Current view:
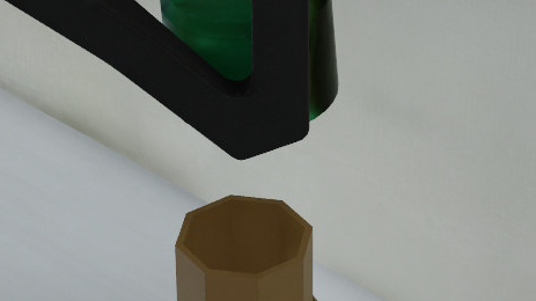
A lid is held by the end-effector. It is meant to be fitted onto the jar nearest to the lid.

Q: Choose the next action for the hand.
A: Swing the lid's top 3° right and 4° toward the camera, pivoting on its leading end. Move the lid 3 mm left and 3 mm toward the camera. Then guide it straight on.
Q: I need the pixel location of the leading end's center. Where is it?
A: (255, 91)
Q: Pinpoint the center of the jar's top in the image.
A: (243, 235)
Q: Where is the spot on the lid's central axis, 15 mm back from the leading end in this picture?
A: (248, 21)
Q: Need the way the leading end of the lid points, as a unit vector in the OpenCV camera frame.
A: [0.08, 0.83, 0.55]
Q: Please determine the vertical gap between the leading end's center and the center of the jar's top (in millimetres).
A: 31 mm
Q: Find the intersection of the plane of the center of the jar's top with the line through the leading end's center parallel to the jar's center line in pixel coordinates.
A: (258, 224)
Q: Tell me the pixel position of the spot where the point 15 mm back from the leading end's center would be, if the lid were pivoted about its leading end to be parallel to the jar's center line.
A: (253, 23)
